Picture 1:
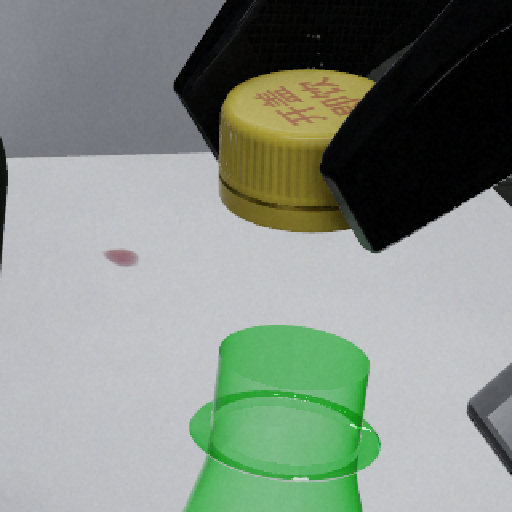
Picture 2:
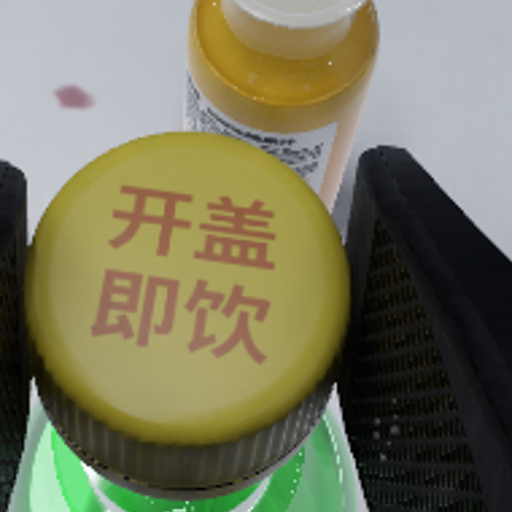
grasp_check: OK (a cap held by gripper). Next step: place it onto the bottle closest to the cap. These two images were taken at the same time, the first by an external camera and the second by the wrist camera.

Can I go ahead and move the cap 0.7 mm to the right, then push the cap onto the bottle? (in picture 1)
Not yet. Tilt the cap's rear end 5 deg to the right and 4 deg further from the camera, pivoting on its lower end. Then make that move, and guide it straight on.
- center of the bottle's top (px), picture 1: (294, 357)
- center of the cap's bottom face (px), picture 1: (309, 193)
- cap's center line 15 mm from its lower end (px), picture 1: (310, 111)
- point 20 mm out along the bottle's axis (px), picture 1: (307, 250)
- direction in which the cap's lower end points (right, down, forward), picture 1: [-0.01, 0.90, 0.44]
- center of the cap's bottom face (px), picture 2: (184, 338)
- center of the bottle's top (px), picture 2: (177, 405)
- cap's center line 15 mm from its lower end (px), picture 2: (187, 276)
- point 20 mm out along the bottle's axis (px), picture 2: (177, 366)
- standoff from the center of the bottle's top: 30.2 mm
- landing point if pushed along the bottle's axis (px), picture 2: (183, 402)
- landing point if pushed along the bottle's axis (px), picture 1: (290, 355)
